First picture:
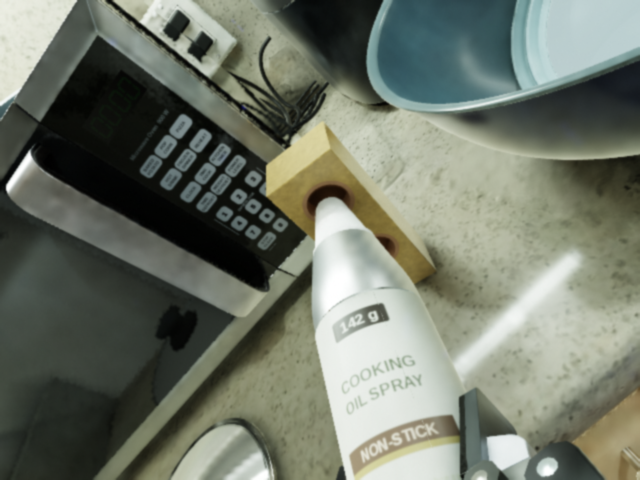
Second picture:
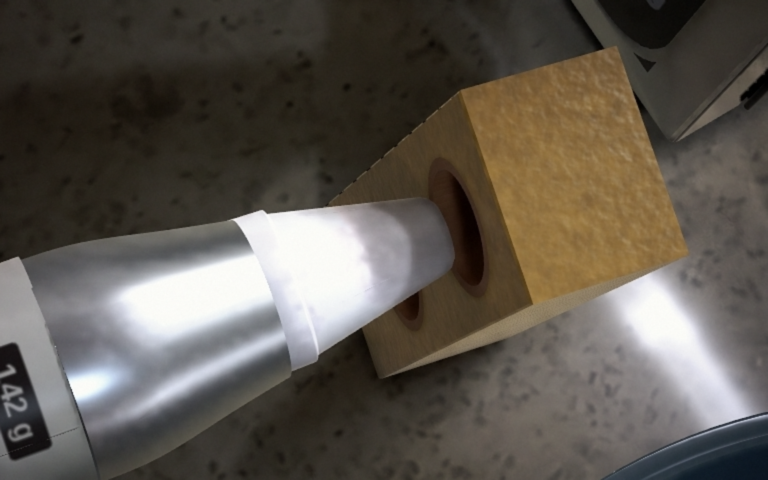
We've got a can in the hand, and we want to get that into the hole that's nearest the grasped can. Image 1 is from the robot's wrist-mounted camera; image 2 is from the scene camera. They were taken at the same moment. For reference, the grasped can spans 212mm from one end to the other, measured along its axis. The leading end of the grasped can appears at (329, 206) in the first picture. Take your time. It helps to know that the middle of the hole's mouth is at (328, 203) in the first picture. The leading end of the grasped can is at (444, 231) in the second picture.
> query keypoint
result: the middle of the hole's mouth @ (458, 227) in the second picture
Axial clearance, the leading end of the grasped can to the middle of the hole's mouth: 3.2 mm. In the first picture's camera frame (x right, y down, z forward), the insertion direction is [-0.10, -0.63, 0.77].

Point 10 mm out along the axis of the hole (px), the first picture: (330, 212)
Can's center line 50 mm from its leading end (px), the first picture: (349, 263)
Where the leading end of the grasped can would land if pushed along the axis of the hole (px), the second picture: (457, 227)
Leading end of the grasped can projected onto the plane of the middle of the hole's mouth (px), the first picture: (328, 203)
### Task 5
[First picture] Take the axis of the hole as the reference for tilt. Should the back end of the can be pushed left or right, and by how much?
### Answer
Left, 4°
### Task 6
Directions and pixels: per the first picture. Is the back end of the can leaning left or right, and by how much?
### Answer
Right, 4°
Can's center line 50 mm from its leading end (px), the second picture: (238, 303)
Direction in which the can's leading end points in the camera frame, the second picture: [0.93, -0.33, 0.20]
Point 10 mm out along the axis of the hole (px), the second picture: (418, 239)
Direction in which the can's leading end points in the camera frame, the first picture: [-0.19, -0.67, 0.72]
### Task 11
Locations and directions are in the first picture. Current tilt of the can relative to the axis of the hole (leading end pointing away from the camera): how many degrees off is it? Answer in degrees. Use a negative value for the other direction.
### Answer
-4
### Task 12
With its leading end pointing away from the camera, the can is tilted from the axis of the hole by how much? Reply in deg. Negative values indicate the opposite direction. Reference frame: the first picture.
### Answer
-4
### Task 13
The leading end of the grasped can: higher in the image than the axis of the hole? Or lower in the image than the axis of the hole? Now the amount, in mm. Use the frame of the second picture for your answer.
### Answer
Higher, 0.1 mm
